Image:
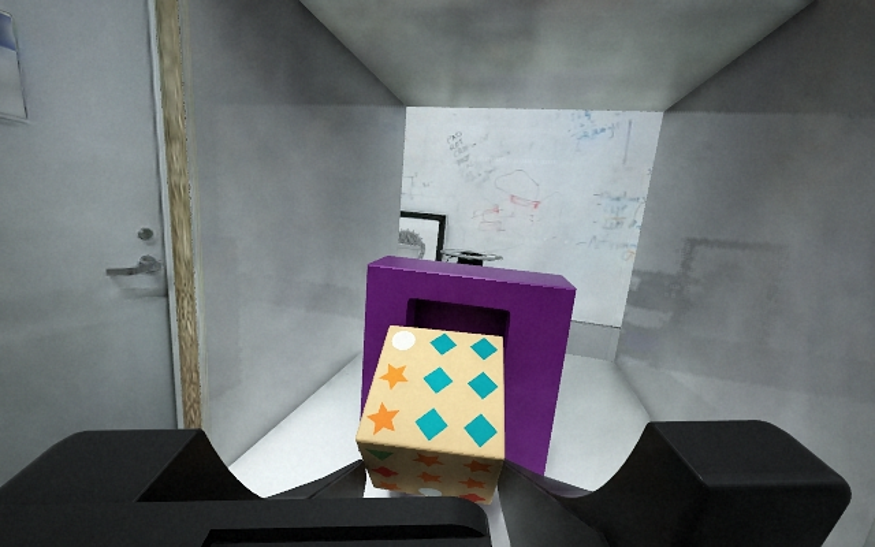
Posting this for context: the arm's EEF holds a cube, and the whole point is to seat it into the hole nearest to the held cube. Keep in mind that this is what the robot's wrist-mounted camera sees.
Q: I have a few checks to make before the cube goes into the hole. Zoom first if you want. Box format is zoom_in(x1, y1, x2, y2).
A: zoom_in(300, 257, 590, 547)
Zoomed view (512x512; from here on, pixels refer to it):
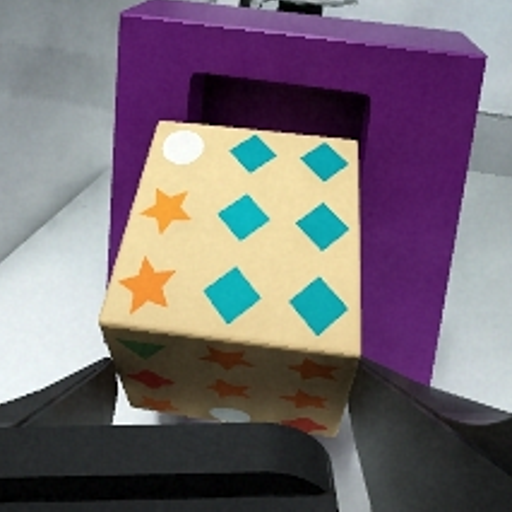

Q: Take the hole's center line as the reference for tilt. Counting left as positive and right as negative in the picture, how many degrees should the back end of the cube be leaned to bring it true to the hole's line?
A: 8°

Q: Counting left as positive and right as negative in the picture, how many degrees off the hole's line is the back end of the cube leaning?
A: -8°

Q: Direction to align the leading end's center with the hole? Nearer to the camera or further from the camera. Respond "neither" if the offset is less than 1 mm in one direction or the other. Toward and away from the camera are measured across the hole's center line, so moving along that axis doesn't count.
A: neither

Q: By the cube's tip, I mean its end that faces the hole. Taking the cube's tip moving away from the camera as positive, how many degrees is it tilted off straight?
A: -29°
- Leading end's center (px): [255, 184]
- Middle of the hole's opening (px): [270, 168]
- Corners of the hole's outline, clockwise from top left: [189, 70], [373, 94], [350, 265], [177, 236]
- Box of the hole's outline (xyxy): [177, 70, 373, 265]
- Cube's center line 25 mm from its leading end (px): [246, 259]
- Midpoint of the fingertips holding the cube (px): [226, 370]
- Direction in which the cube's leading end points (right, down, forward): [0.13, -0.65, 0.75]
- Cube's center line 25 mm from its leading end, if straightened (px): [243, 224]
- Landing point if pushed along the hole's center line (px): [261, 165]
